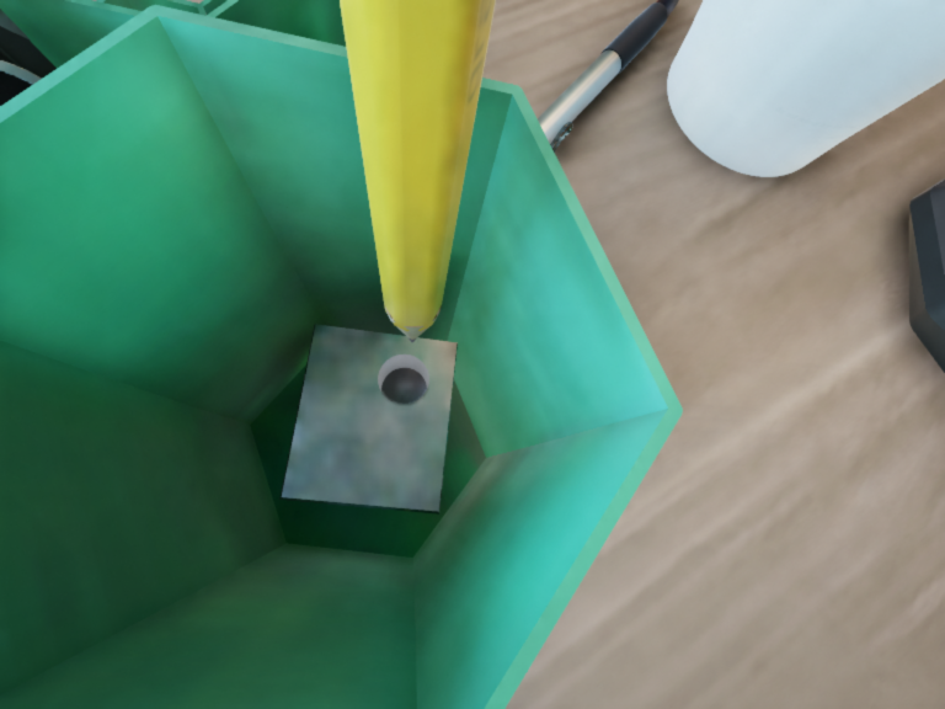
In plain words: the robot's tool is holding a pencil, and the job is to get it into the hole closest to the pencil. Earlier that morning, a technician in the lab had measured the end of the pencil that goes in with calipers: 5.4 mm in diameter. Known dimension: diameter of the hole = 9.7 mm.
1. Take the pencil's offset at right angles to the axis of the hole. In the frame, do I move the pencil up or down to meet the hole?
down
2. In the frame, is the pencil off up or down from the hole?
up
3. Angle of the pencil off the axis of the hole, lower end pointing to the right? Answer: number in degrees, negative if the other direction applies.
0.3
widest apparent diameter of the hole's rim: 52 px
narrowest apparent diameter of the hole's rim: 50 px
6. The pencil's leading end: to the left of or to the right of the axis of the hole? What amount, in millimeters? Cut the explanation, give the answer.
right, 1 mm
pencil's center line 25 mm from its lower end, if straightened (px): (414, 278)
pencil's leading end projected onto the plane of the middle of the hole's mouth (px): (411, 359)
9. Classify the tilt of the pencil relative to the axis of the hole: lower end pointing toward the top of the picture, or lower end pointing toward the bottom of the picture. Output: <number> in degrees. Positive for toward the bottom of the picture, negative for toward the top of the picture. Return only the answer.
0.9
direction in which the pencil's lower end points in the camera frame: [-0.13, 0.27, 0.95]
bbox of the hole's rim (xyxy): [377, 354, 429, 404]
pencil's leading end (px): (412, 340)
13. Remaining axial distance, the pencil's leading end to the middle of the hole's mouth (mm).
Unclear from nearly end-on: probably 10 to 21 mm. A look from the side would help.
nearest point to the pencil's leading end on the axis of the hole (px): (403, 363)
